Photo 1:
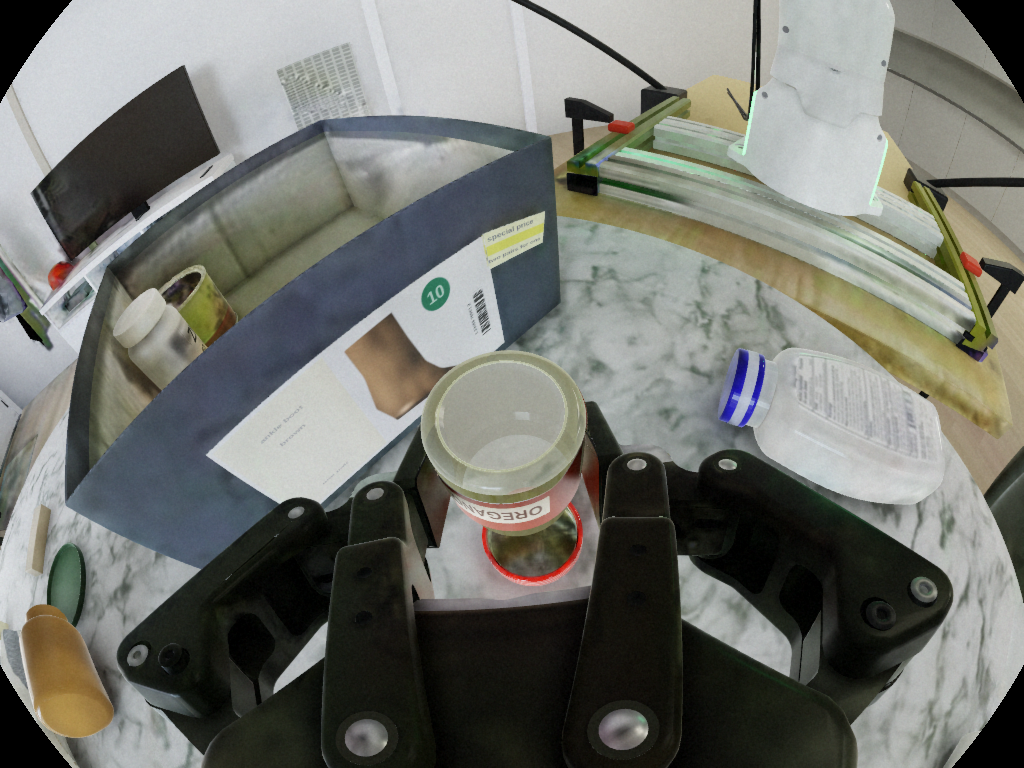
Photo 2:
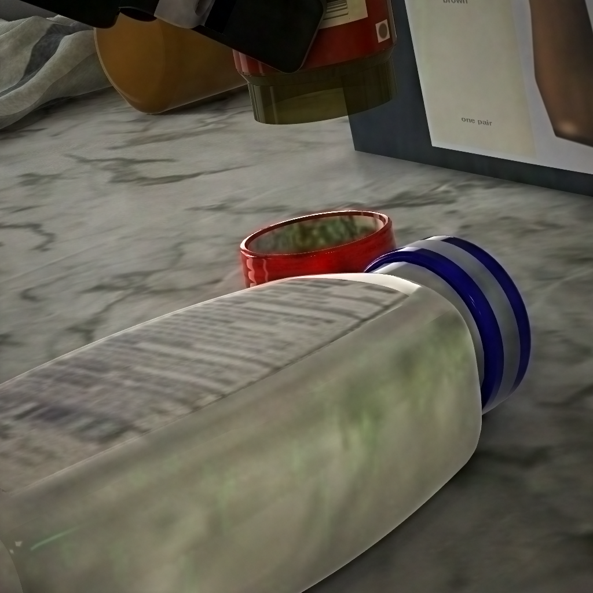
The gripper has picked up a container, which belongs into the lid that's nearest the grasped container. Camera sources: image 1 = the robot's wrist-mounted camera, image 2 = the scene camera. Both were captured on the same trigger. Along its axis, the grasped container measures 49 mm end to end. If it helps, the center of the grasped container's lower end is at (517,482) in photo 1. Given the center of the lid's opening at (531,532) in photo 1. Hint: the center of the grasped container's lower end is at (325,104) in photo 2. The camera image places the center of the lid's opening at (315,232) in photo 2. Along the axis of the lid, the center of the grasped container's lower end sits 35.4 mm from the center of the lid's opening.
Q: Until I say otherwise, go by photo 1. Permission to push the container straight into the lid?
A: Not yet. Shift the container 0.91 cm toward the camera. Then push it straight in.
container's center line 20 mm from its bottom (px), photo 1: (511,459)
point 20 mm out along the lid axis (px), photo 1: (527,518)
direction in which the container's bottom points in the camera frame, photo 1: [0.10, 0.59, 0.80]
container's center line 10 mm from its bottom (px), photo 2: (319,69)
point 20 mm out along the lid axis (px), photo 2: (302,163)
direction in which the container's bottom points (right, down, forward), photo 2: [0.18, 0.94, 0.30]
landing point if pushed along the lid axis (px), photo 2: (347,227)
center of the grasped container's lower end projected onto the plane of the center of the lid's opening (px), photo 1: (526,513)
